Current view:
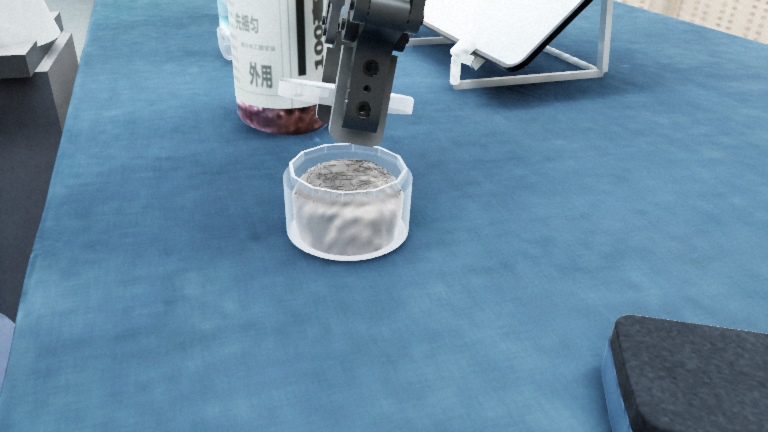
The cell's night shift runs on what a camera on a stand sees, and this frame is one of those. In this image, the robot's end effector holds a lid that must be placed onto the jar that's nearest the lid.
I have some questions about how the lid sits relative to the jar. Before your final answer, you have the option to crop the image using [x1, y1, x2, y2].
[250, 50, 460, 260]
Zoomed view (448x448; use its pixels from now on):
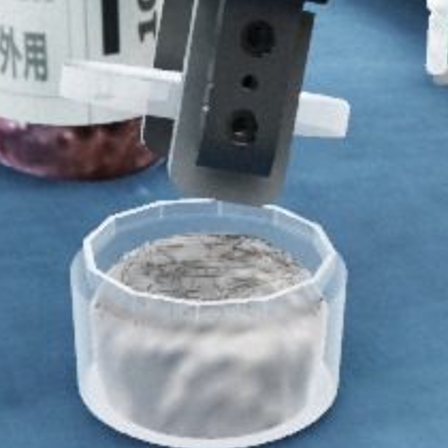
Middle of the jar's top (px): (209, 247)
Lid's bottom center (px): (203, 114)
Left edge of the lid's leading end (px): (60, 93)
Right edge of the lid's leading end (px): (344, 134)
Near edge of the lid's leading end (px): (209, 124)
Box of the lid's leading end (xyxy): [59, 92, 345, 137]
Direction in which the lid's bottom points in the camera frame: [-0.15, 0.96, 0.23]
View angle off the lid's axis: 87°
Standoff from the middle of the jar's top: 26.6 mm
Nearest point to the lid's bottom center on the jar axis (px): (210, 130)
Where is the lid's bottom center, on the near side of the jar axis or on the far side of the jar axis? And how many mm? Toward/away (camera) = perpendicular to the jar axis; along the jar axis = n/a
10.4 mm to the far side
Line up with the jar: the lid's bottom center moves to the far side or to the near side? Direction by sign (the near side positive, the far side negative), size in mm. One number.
10.4
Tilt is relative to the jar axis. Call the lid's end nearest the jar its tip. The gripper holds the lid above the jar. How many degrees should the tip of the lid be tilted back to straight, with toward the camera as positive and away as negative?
-16°
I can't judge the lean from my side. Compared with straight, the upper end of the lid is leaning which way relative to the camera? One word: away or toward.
away
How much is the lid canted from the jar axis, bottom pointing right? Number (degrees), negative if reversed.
-7
